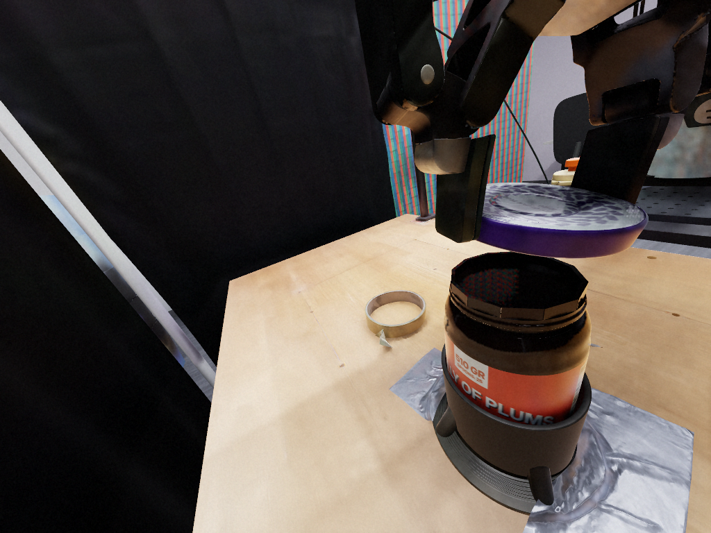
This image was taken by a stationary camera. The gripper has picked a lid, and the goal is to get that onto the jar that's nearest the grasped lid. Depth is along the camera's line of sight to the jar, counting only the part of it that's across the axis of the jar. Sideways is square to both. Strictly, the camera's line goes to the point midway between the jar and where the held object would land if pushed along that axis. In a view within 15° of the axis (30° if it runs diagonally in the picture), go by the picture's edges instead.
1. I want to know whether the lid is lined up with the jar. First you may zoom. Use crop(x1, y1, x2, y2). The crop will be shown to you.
crop(380, 110, 690, 420)
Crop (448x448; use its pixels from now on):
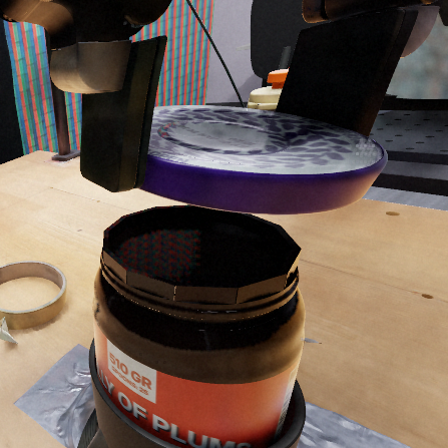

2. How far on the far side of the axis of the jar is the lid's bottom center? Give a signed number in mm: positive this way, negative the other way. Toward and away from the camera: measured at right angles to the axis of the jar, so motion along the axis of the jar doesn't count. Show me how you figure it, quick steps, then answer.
Bottom at (208, 163), jar at (187, 238)
Gap along the axis ≈ 31.3 mm
Pushed straight on, it lands at (201, 247)
Its miss has a component of 8.4 px towards the camera
Scale that way ≈ 1.41 px/mm
Offset = 8.4 / 1.41 = 6.0 mm
=> -6.0

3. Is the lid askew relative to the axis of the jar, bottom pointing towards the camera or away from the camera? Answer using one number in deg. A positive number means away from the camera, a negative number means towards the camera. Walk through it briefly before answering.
If it were straight, the lid would be seen about 71° from end-on
It's seen about 71° from end-on
Its tail end leans 71 - 71 = 0°
=> 0

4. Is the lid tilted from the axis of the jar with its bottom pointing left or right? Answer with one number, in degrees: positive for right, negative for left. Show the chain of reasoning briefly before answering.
Bottom at (208, 163)
10 mm back along its center line: (220, 131)
If it were straight, that would be at (211, 131)
The difference has a component of 8.9 px right
At about 4.26 px/mm, that's 8.9 / 4.26 = 2.1 mm
Its tail end leans asin(2.1 / 10) = 12° that way, so its bottom points left
=> -12

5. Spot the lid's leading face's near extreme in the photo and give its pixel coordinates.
(207, 209)

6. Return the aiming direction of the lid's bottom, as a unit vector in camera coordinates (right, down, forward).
[0.06, 0.84, 0.53]

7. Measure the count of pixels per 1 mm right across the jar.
3.2

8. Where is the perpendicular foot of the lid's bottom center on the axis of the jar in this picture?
(192, 157)
